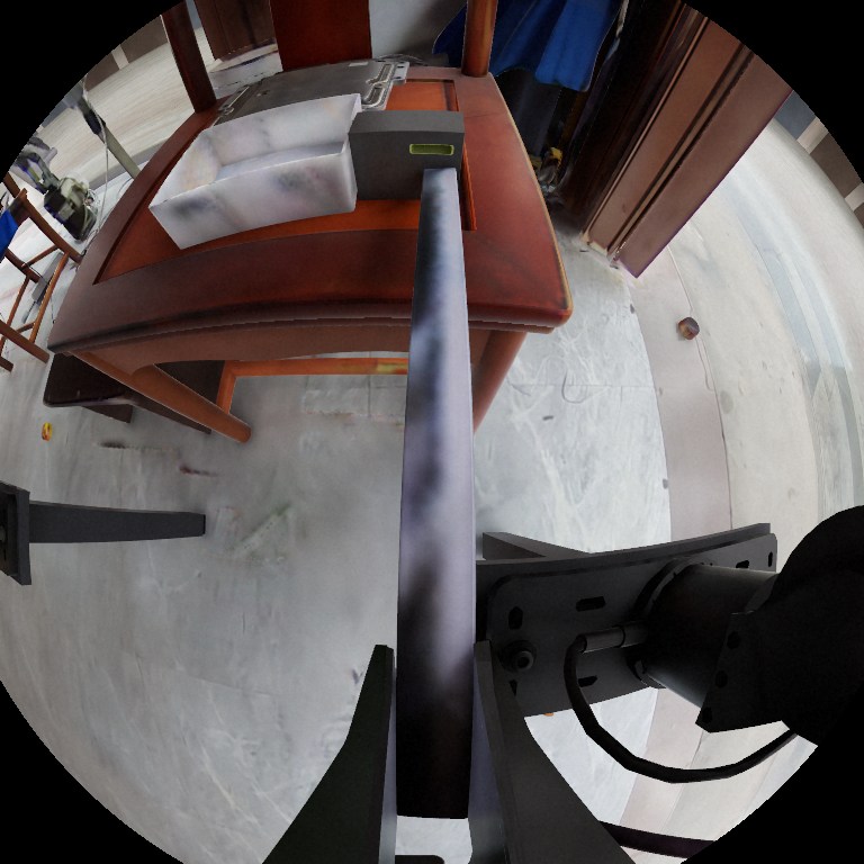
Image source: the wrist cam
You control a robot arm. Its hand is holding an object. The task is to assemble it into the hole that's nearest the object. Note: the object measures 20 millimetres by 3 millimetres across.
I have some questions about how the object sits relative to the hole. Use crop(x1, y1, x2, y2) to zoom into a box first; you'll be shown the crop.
crop(380, 130, 500, 250)
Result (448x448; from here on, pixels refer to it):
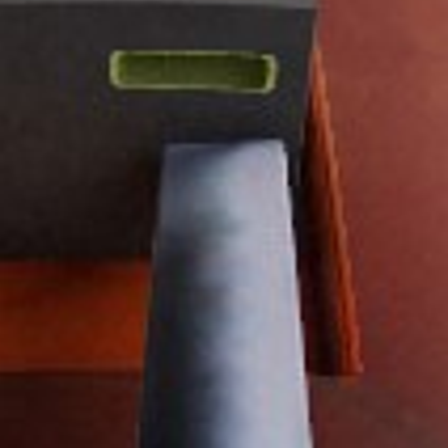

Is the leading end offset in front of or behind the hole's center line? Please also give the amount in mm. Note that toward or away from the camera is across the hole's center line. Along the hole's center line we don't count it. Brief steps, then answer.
Leading end at [223, 150], hole at [193, 70]
Gap along the axis ≈ 1.3 mm
Pushed straight in, it lands at [223, 146]
Its miss has a component of 75.1 px away from the viewer
Scale that way ≈ 4.72 px/mm
Offset = 75.1 / 4.72 = 15.9 mm
=> 15.9 mm behind

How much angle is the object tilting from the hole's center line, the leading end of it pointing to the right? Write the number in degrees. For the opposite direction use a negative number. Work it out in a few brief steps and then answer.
Leading end at [223, 150]
50 mm back along its center line: [223, 282]
If it were straight, that would be at [220, 335]
The difference has a component of 1.1 px to the right
At about 7.18 px/mm, that's 1.1 / 7.18 = 0.2 mm
Its tail end leans asin(0.2 / 50) = 0° that way
=> 0

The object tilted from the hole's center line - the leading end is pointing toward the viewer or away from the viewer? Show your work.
Leading end at [223, 150]
50 mm back along its center line: [223, 282]
If it were straight, that would be at [220, 335]
The difference has a component of 48.9 px toward the viewer
At about 5.06 px/mm, that's 48.9 / 5.06 = 9.7 mm
Its tail end leans asin(9.7 / 50) = 11° that way, so its leading end points away from the viewer
=> Away

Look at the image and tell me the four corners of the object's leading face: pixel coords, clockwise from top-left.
[162, 146], [283, 140], [284, 155], [163, 161]

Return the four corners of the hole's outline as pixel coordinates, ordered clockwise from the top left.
[117, 52], [270, 57], [267, 90], [117, 85]
